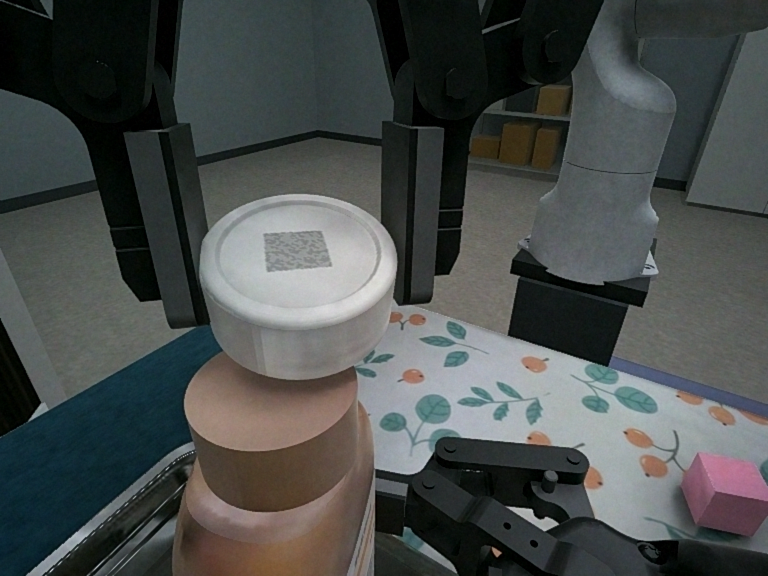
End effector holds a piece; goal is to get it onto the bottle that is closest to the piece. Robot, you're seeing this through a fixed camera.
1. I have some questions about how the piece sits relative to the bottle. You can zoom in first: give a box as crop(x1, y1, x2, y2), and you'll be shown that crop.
crop(120, 120, 480, 480)
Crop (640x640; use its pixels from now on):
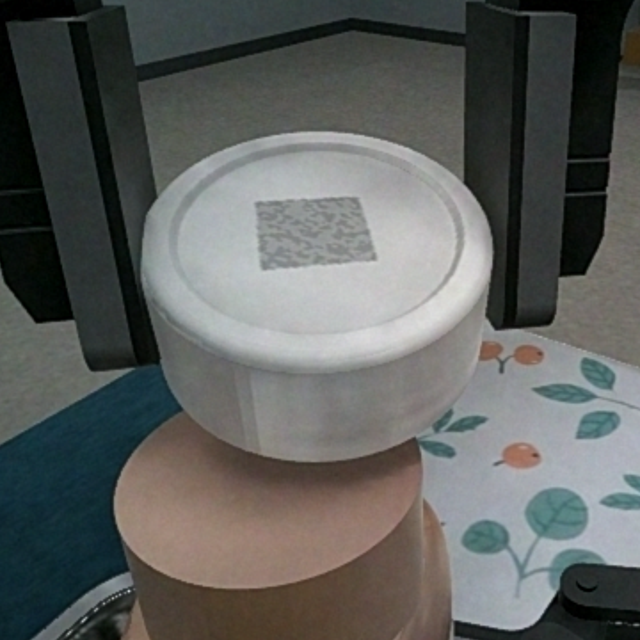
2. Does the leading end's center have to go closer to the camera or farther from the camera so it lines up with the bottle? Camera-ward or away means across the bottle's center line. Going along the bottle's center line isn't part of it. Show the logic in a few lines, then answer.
Leading end at x=325, y=329, bottle at x=273, y=468
Gap along the axis ≈ 11.2 mm
Pushed straight on, it lands at x=331, y=397
Its miss has a component of 61.5 px farther from the camera
Scale that way ≈ 4.75 px/mm
Offset = 61.5 / 4.75 = 12.9 mm
Final answer: closer
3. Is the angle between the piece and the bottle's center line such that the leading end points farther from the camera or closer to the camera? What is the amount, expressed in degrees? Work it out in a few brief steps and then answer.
If it were straight, the piece would be seen about 59° from end-on
It's seen about 42° from end-on
Its back end leans 59 - 42 = 17° closer to the camera, so its leading end points farther from the camera
Final answer: 17° farther
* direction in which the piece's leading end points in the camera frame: [-0.10, 0.69, 0.71]
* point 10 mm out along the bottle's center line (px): x=264, y=402
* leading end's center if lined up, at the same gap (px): x=263, y=394
